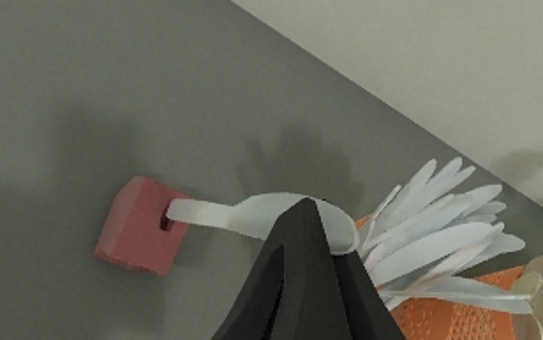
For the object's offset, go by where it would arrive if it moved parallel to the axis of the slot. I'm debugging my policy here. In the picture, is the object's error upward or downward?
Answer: Upward
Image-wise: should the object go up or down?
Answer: Down
